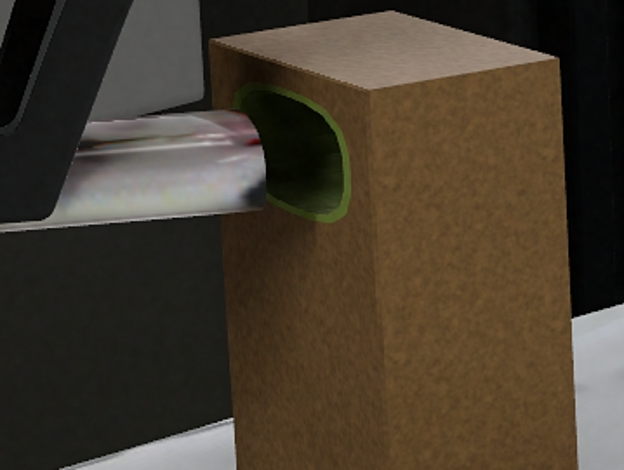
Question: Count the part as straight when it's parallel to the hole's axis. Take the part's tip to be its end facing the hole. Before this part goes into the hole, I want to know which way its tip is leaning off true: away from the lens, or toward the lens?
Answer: Toward the lens
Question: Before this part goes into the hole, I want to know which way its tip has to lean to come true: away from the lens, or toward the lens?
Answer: Away from the lens
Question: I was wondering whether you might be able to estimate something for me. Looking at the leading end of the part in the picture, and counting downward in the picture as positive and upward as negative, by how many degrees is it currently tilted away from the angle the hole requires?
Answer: +5°
